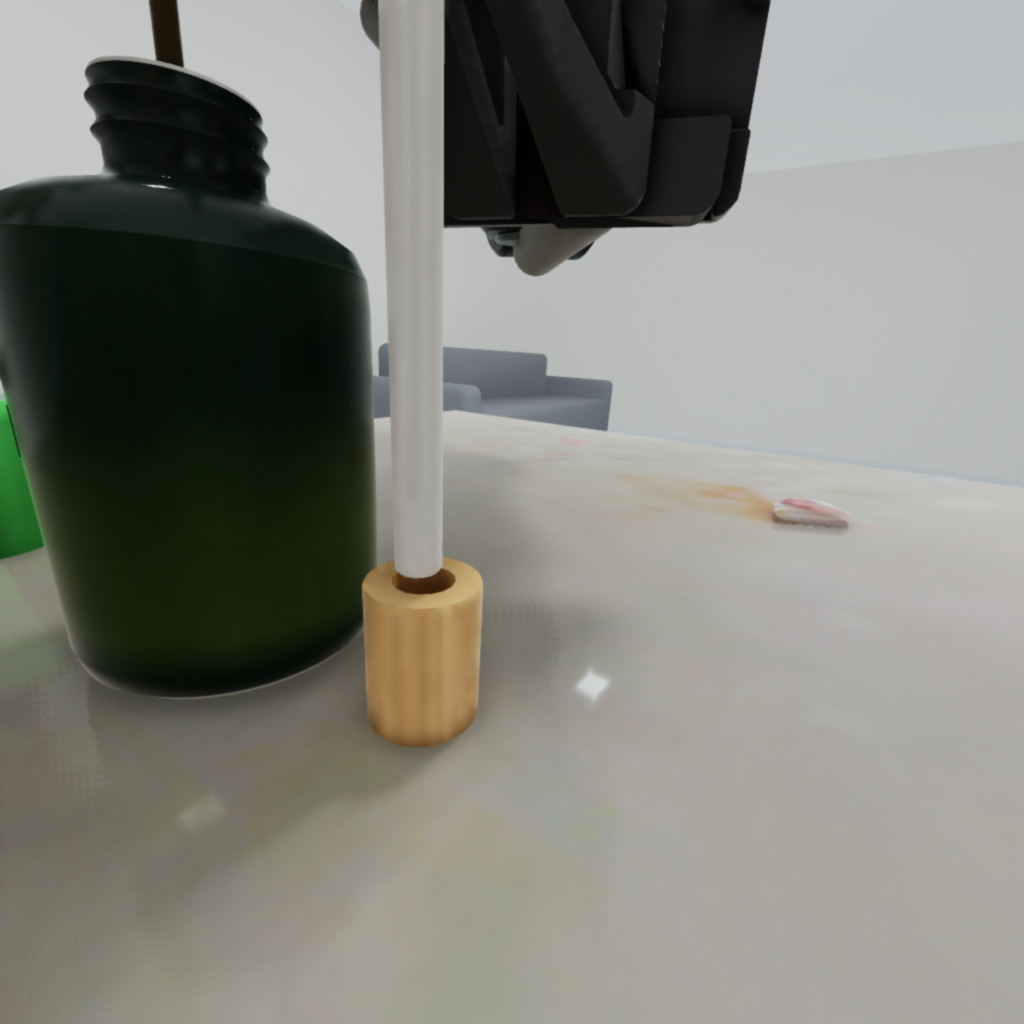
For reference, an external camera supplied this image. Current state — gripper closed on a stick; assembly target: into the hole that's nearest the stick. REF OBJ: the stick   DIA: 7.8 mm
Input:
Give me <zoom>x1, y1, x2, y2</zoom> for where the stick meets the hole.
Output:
<zoom>280, 410, 530, 660</zoom>
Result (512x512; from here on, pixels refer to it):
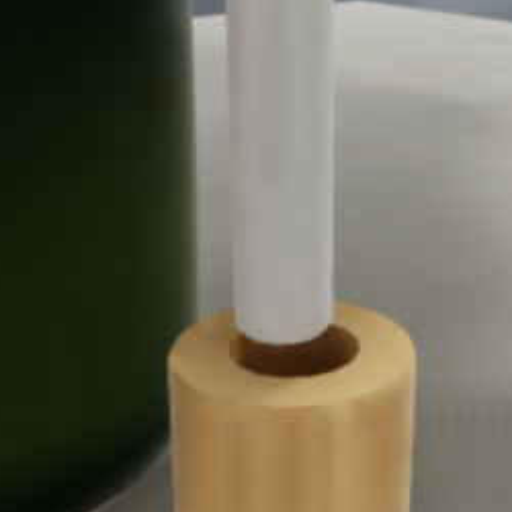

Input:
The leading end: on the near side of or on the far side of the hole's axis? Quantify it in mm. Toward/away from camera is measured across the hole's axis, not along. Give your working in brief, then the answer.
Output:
Leading end at (284, 326), hole at (294, 347)
Gap along the axis ≈ 2.7 mm
Pushed straight in, it lands at (284, 355)
Its miss has a component of 8.5 px to the near side
Scale that way ≈ 5.3 px/mm
Offset = 8.5 / 5.3 = 1.6 mm
=> near side, 1.6 mm

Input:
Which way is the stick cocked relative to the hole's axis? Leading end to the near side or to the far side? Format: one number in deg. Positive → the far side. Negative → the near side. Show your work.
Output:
Leading end at (284, 326)
20 mm back along its center line: (281, 89)
If it were straight, that would be at (283, 89)
The difference has a component of 0.3 px to the far side
At about 2.63 px/mm, that's 0.3 / 2.63 = 0.1 mm
Its upper end leans asin(0.1 / 20) = 0° that way
=> 0

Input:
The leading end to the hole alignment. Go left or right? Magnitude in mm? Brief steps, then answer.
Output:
Leading end at (284, 326), hole at (294, 347)
Gap along the axis ≈ 2.7 mm
Pushed straight in, it lands at (284, 355)
Its miss has a component of 10.6 px left
Scale that way ≈ 11.99 px/mm
Offset = 10.6 / 11.99 = 0.9 mm
=> right, 0.9 mm

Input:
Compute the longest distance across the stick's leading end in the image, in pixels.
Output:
97 px

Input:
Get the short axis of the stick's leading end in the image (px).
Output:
40 px

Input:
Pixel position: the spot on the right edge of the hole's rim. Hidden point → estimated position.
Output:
(360, 345)

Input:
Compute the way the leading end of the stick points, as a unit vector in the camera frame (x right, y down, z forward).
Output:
[-0.05, 0.95, 0.31]
